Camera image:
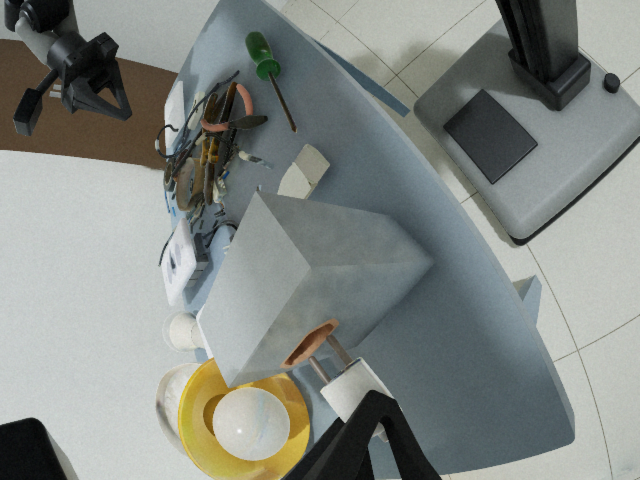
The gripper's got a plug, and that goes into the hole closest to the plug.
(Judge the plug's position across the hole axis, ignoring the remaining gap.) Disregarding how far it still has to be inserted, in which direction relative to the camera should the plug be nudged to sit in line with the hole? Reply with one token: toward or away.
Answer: toward

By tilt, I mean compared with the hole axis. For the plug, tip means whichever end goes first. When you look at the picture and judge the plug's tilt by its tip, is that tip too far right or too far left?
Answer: The tip is too far left.

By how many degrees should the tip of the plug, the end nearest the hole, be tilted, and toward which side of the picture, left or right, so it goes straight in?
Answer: 3° to the right

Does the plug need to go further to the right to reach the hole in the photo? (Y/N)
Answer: N
